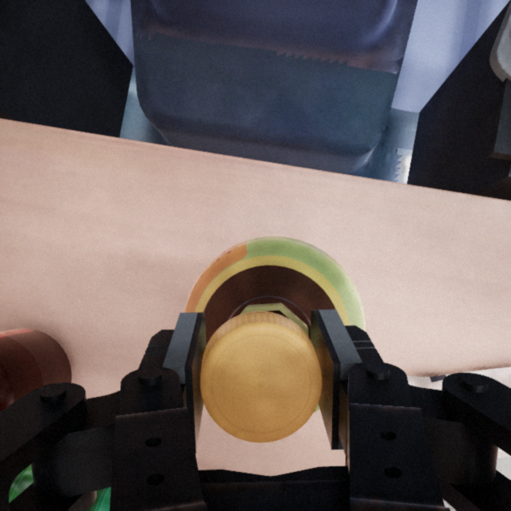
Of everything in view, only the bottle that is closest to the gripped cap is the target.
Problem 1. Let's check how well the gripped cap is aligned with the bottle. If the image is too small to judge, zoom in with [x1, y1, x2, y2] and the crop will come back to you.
[120, 250, 350, 480]
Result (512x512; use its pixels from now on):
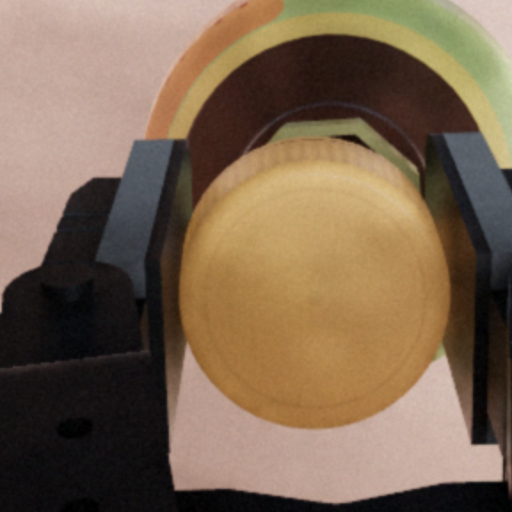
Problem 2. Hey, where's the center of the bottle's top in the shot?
(326, 221)
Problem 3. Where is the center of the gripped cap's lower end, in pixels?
(311, 262)
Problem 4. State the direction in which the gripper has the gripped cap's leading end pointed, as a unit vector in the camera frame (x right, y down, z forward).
[-0.02, -0.04, 1.00]
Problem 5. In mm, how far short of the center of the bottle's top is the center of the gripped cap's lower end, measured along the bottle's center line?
Can't tell exactly when looking along the axis: probably 0 to 16 mm. A look from the side would settle it.
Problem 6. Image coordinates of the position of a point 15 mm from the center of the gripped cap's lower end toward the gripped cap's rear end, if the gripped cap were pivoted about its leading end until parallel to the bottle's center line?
(304, 285)
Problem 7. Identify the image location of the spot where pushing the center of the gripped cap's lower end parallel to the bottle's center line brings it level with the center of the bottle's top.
(313, 255)
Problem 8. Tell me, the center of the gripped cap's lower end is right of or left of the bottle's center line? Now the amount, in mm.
left, 2 mm
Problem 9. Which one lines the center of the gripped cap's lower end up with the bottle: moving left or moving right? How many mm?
right, 2 mm
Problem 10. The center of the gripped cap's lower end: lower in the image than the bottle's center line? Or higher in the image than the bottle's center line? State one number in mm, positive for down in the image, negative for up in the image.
4
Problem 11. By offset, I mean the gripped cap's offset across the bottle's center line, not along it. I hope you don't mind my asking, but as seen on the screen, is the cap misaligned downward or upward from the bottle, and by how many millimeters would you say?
Downward, 4 mm
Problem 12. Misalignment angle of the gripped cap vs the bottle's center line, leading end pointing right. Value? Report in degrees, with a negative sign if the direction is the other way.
-5
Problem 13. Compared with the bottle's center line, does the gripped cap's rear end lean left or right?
right
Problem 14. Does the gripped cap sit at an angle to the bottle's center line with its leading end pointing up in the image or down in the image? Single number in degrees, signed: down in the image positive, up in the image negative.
-4
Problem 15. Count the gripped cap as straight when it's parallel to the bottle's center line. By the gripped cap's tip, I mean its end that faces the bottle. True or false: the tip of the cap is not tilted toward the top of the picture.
False
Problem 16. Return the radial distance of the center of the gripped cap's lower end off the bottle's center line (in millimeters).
5 mm
